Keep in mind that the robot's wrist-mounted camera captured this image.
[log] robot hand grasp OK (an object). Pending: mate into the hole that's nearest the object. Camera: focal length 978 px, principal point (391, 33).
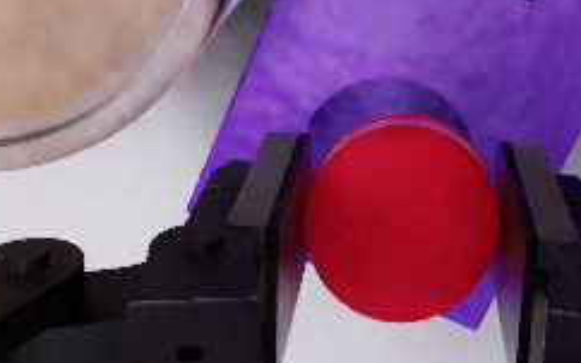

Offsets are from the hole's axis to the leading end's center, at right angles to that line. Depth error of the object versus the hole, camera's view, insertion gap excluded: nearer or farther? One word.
nearer
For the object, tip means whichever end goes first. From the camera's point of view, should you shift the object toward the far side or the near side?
The far side
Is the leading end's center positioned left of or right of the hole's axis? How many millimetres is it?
3 mm right
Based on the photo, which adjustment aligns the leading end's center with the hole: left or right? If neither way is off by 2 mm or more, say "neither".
Left
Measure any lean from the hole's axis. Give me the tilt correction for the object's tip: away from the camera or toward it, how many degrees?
Toward the camera, 14°
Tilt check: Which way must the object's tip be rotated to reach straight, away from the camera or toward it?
The tip must be rotated 14° toward the camera.
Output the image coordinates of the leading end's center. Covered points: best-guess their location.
(401, 207)
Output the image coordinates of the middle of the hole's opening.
(385, 163)
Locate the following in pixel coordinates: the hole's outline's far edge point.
(380, 245)
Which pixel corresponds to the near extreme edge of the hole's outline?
(391, 77)
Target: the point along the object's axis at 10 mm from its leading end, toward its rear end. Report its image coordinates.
(400, 219)
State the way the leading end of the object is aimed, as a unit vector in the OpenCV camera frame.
[0.02, -0.01, 1.00]
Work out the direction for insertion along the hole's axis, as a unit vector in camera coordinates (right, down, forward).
[0.03, -0.25, 0.97]
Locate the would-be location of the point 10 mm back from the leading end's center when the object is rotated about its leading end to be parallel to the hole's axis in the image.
(400, 235)
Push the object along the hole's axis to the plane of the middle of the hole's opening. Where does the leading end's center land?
(403, 156)
